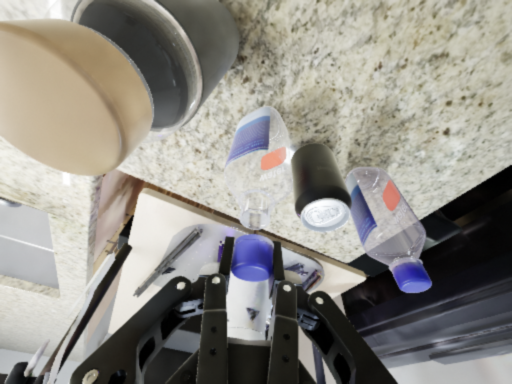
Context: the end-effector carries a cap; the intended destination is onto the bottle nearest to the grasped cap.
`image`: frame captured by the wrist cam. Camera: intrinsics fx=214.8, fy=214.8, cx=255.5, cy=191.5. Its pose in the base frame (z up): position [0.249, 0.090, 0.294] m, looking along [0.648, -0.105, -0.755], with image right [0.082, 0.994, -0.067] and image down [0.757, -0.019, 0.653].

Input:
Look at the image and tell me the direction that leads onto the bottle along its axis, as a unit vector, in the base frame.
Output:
[0.00, 0.00, -1.00]
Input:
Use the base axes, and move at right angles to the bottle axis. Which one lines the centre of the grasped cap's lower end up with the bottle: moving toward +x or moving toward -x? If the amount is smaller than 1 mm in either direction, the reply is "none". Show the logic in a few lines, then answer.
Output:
Move to the right ≈ -1.3 mm, along [0.14, 0.99, 0.00]
Move away from the viewer ≈ -7.1 mm, along [0.99, -0.14, 0.00]
x: -1.3 × 0.14 + -7.1 × 0.99 = -7.2 mm
=> -x
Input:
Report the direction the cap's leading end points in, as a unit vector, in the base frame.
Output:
[-0.09, 0.02, -1.00]
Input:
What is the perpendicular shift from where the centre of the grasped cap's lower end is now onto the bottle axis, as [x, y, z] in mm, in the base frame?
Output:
[-7.2, -0.3, 0.0]
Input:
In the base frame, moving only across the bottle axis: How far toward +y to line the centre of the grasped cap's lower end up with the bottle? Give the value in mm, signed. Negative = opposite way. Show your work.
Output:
Move to the right ≈ -1.3 mm, along [0.14, 0.99, 0.00]
Move away from the viewer ≈ -7.1 mm, along [0.99, -0.14, 0.00]
y: -1.3 × 0.99 + -7.1 × -0.14 = -0.3 mm
=> -0.3
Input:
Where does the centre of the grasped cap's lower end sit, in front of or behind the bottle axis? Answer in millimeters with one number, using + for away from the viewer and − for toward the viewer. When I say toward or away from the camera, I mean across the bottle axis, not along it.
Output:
7.1
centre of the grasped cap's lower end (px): (254, 245)
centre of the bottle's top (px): (254, 219)
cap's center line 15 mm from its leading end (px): (252, 263)
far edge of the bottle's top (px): (253, 229)
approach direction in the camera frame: [0.07, -0.65, 0.75]
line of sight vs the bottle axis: 48°
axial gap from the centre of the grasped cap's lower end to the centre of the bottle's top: 19.5 mm
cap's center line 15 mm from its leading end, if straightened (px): (252, 262)
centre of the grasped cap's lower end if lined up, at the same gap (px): (252, 239)
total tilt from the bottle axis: 5°
